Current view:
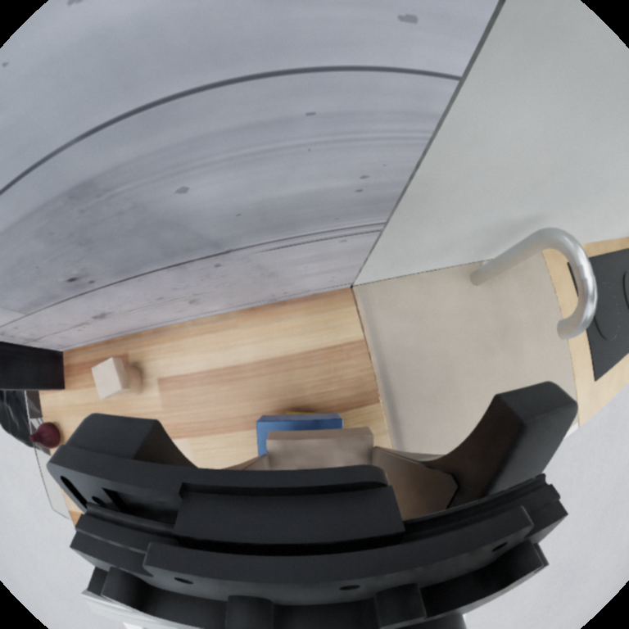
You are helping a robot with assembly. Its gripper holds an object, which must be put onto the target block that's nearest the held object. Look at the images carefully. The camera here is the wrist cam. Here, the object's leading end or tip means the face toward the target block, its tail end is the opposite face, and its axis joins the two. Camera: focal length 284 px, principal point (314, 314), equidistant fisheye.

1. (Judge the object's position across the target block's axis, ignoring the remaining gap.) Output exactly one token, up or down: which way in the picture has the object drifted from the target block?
down

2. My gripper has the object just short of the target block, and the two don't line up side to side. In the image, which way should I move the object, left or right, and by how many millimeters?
Left, 12.1 mm

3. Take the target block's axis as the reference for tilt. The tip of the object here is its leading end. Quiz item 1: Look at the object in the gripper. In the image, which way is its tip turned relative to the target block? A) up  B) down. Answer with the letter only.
A
